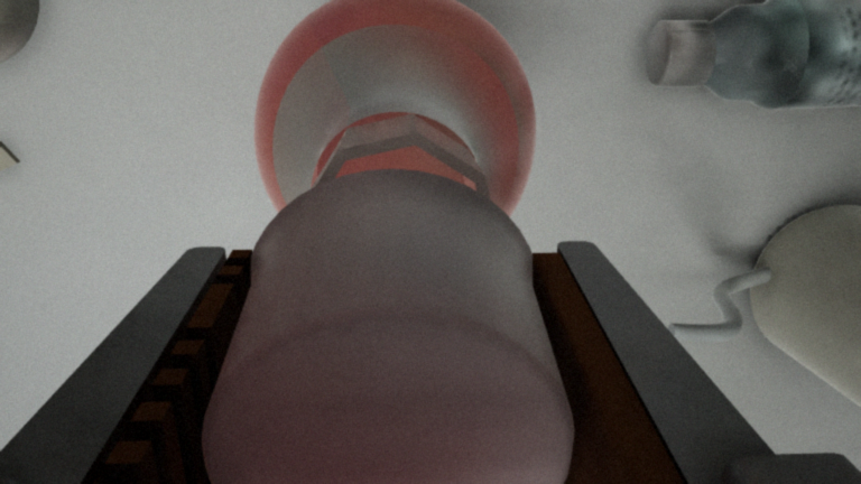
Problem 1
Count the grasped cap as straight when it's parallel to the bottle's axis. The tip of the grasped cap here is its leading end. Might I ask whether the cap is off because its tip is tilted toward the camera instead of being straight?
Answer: Yes
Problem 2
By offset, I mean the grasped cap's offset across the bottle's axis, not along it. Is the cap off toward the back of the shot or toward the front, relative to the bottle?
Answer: Toward the back
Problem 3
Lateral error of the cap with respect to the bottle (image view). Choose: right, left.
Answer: Left
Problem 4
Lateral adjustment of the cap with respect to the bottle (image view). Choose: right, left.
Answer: Right
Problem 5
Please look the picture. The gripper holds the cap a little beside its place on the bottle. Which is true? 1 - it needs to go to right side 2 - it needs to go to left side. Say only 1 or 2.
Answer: 1
